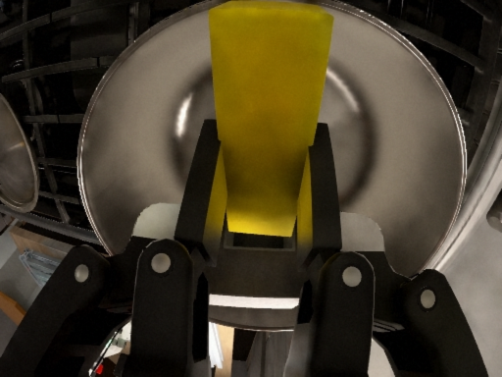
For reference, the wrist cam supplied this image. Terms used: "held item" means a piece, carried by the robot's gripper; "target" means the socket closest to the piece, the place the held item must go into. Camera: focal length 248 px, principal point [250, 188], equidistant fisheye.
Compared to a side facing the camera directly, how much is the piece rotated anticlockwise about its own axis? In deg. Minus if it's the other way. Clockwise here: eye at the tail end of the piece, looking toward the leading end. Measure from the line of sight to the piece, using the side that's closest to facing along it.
-1.5
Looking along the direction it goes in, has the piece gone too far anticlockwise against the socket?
No
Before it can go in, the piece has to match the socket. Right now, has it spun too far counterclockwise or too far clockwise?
clockwise
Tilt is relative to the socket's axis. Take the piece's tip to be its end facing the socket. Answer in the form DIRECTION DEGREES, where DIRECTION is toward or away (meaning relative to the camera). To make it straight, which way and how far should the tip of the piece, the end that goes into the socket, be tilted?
away 10.2
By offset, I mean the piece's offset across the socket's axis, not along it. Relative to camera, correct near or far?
Far
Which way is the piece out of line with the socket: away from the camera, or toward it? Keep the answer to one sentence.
It is out of line toward the camera.
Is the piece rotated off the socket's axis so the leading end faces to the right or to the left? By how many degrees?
Right, 0.9°
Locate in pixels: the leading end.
[262, 211]
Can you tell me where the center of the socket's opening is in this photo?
[260, 219]
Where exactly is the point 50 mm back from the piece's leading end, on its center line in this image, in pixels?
[268, 107]
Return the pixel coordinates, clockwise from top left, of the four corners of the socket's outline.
[231, 192], [291, 195], [292, 248], [226, 245]
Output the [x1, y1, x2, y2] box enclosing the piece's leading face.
[228, 188, 291, 237]
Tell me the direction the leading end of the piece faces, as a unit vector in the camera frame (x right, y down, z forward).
[0.00, 0.68, 0.74]
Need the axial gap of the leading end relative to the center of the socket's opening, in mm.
12.4 mm
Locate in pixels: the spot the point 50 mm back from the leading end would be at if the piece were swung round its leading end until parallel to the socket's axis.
[269, 126]
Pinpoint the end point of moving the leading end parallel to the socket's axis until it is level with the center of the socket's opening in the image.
[261, 223]
